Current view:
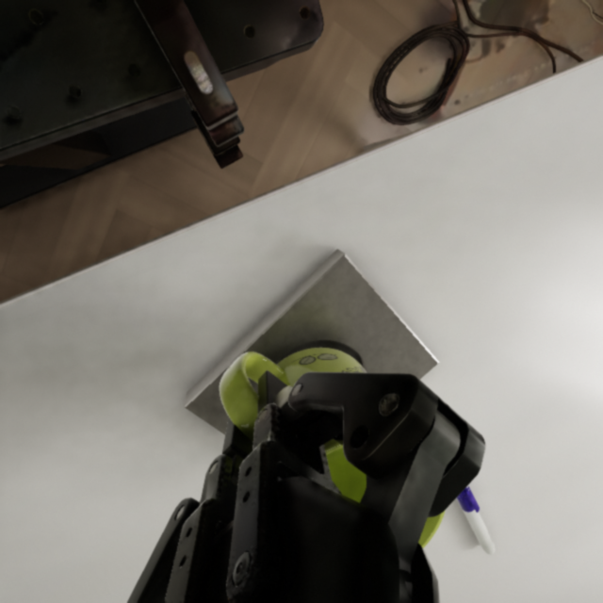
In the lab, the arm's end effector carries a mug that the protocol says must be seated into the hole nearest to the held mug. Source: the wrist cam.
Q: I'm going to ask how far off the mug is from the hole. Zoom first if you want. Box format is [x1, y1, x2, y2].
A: [130, 270, 400, 540]
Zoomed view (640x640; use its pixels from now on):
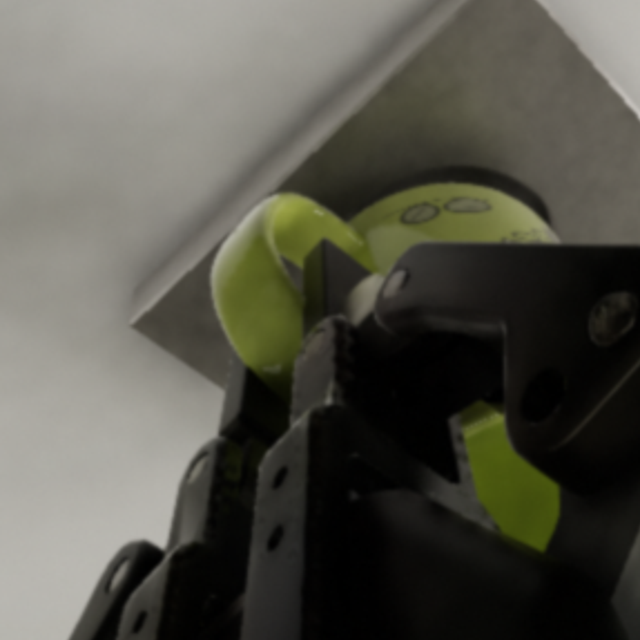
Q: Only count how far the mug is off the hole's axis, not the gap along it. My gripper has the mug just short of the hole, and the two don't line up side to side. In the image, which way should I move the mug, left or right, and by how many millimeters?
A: Right, 4.9 mm
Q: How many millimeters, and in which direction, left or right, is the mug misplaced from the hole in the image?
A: 4.9 mm, left
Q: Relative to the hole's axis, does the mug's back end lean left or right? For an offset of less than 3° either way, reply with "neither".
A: neither
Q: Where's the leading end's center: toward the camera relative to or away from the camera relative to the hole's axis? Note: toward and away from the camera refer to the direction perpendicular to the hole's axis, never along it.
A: toward
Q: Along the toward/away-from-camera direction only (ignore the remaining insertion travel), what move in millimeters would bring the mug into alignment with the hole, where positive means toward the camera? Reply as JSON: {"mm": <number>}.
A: {"mm": -8.7}
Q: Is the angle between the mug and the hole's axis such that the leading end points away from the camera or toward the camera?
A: away
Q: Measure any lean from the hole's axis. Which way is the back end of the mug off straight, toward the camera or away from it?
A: Toward the camera, by 3°.
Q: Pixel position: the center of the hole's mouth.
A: [443, 283]
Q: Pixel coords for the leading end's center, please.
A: [438, 310]
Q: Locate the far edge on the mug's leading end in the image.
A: [481, 413]
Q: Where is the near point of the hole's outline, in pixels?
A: [400, 177]
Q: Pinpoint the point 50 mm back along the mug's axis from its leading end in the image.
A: [483, 424]
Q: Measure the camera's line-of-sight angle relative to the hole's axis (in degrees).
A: 37°
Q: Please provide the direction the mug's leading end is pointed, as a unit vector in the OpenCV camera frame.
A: [-0.18, -0.28, 0.94]
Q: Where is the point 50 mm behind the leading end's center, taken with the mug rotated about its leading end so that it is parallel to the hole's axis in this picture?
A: [487, 432]
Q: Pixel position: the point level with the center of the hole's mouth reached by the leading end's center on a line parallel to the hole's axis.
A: [421, 269]
